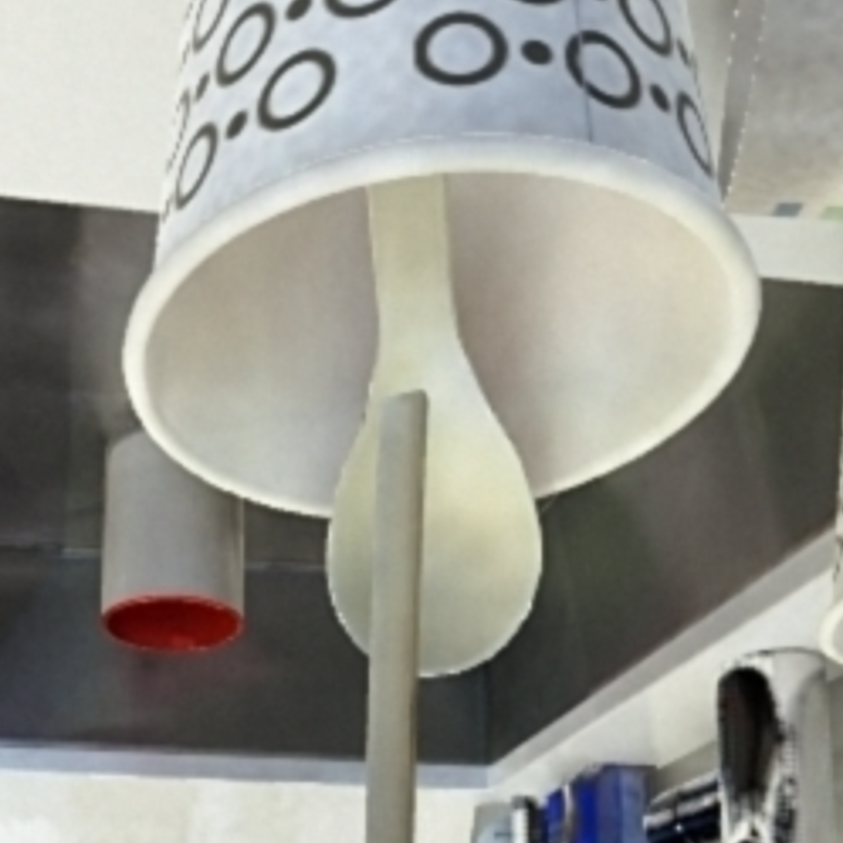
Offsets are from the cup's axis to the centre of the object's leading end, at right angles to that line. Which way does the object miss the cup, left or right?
left
